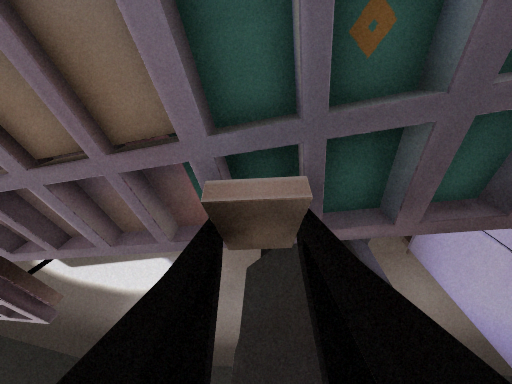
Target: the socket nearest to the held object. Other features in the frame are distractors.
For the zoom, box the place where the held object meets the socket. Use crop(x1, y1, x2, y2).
crop(170, 90, 360, 280)
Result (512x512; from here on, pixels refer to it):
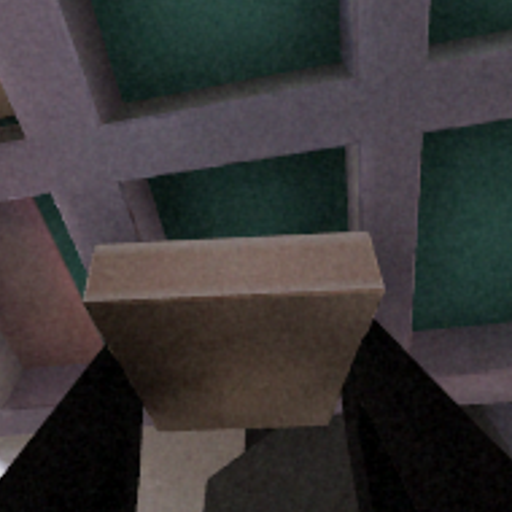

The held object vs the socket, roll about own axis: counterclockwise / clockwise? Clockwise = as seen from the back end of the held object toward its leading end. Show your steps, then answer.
Across its leading end, its midline runs from [136, 334] to [339, 326]
Matched to the socket, that would run from [140, 341] to [340, 318]
So it's rolled about 8° clockwise
=> clockwise

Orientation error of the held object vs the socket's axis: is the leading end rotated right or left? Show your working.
Leading end at [237, 330]
10 mm back along its center line: [239, 382]
If it were straight, that would be at [234, 371]
The difference has a component of 4.7 px right
At about 5.96 px/mm, that's 4.7 / 5.96 = 0.8 mm
Its back end leans asin(0.8 / 10) = 5° that way, so its leading end points left
=> left

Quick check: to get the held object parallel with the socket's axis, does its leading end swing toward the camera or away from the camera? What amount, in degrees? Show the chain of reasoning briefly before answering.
If it were straight, the held object would be seen about 43° from end-on
It's seen about 61° from end-on
Its back end leans 61 - 43 = 18° away from the camera, so its leading end points toward the camera
=> away, 18 degrees
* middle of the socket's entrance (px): [259, 295]
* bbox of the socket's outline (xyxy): [119, 142, 364, 394]
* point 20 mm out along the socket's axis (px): [259, 369]
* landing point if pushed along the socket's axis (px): [239, 294]
